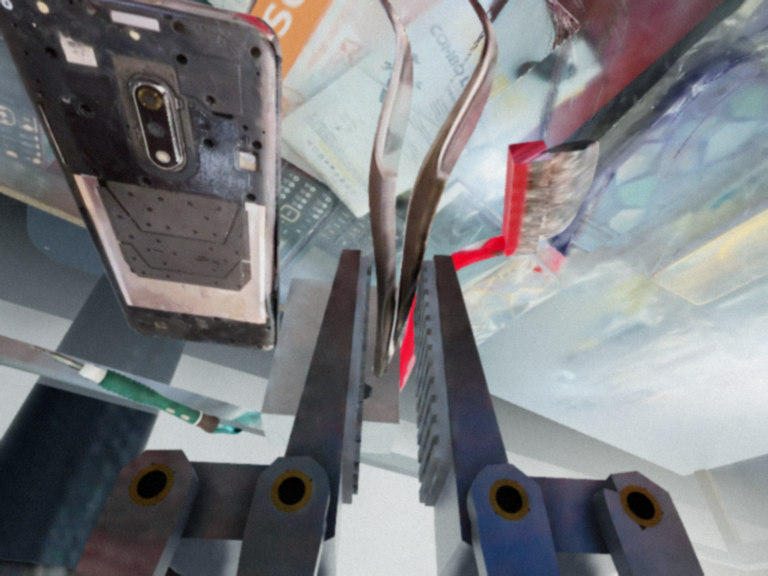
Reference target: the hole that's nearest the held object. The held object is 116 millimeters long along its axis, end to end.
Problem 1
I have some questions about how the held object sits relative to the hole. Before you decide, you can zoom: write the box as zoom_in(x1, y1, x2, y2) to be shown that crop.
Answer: zoom_in(310, 300, 440, 430)
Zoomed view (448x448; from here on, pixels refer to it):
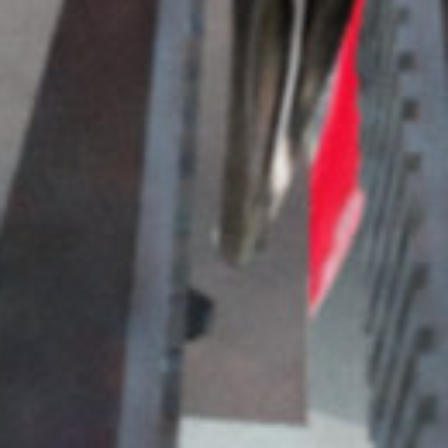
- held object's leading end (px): [238, 246]
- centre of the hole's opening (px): [177, 313]
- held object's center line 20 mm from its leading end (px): [258, 135]
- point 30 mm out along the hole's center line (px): [202, 162]
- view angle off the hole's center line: 27°
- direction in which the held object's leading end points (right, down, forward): [-0.10, 0.66, 0.75]
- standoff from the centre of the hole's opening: 13 mm
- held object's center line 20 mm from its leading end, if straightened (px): [262, 137]
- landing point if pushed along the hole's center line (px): [225, 308]
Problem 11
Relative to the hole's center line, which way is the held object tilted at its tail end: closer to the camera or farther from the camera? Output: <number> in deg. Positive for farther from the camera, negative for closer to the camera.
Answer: 0
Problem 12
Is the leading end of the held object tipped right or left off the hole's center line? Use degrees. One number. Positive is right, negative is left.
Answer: 1
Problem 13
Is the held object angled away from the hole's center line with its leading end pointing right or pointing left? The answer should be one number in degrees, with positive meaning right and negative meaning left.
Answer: 1
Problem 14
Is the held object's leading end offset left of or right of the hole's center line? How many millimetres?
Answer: 5 mm right
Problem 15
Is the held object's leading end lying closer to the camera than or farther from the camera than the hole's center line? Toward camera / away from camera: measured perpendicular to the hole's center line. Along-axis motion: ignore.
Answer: farther
